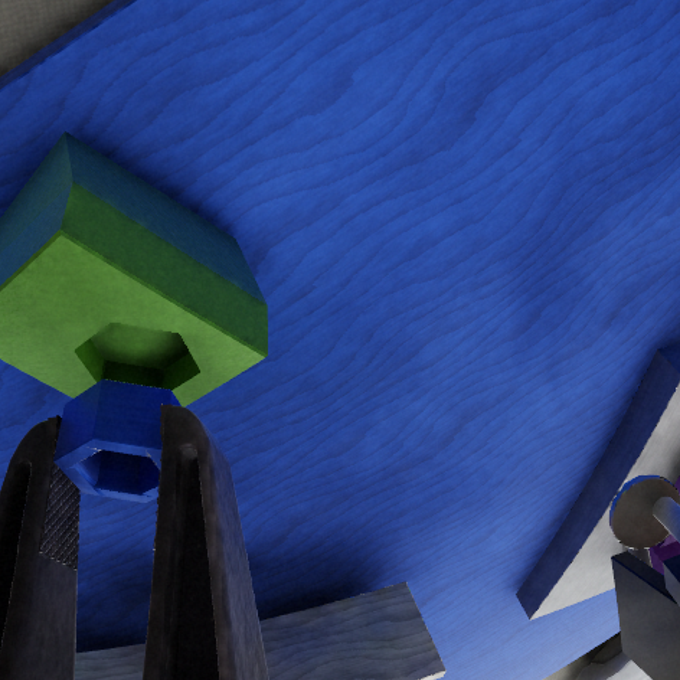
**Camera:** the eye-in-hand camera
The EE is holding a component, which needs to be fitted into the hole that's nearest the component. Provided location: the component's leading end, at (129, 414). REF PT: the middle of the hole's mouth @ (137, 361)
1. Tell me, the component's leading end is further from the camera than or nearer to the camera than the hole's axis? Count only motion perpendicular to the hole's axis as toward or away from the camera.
Nearer
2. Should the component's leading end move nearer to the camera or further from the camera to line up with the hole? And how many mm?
Further, 6.5 mm
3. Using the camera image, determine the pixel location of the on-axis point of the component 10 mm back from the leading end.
(122, 463)
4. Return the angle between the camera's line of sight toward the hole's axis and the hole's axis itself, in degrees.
53 degrees
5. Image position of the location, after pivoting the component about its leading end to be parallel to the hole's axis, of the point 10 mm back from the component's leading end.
(122, 463)
